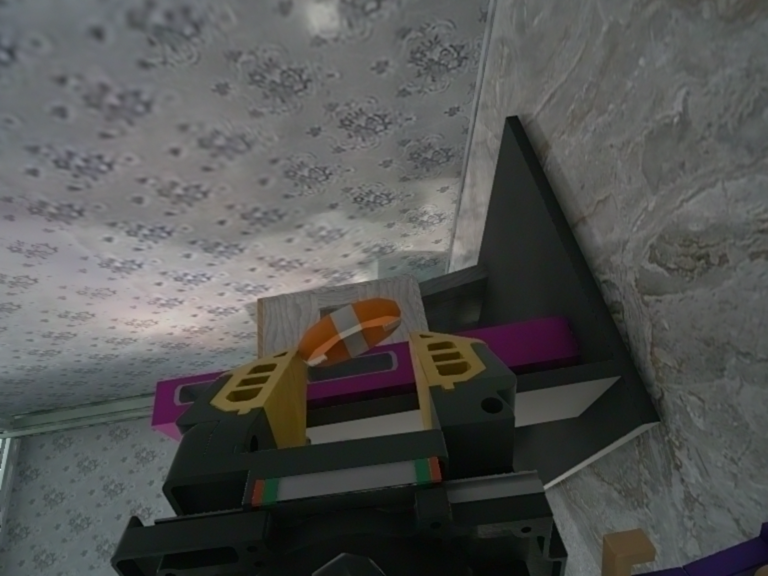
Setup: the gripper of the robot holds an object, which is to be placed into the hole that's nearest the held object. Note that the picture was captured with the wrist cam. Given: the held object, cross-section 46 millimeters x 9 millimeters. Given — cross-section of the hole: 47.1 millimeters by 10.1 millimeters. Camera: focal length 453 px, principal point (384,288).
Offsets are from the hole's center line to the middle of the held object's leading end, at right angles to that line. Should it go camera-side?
No.
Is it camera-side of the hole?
Yes.
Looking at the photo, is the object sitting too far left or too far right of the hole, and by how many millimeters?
Too far right, 6.6 mm
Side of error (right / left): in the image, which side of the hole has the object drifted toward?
Right
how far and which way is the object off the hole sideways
6.6 mm right
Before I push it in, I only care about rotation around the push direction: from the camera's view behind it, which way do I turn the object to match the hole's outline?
Clockwise
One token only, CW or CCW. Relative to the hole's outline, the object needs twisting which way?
CW
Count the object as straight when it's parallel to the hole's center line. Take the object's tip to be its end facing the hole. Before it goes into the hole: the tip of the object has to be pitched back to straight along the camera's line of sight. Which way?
Toward the lens
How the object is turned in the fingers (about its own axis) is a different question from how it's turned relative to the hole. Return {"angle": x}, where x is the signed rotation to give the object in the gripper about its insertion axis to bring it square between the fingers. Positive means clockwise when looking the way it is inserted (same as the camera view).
{"angle": 19}
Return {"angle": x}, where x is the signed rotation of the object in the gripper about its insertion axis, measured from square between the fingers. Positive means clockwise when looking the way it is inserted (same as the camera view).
{"angle": -19}
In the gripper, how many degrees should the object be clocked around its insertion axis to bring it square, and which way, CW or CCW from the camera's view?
19° CW
